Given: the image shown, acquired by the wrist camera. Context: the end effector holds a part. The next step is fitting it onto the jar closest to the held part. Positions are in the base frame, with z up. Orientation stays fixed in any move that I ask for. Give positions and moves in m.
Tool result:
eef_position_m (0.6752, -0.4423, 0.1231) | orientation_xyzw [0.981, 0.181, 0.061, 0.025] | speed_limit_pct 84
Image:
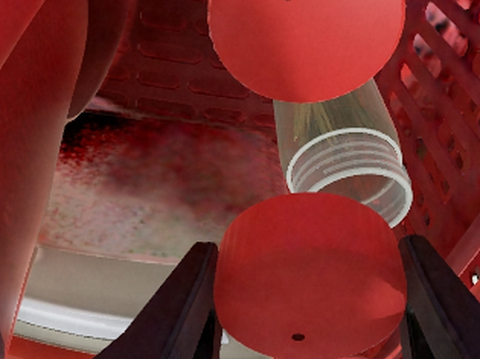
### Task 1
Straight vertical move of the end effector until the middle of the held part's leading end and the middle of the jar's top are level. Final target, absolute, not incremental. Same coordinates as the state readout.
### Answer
(0.6752, -0.4423, 0.1014)
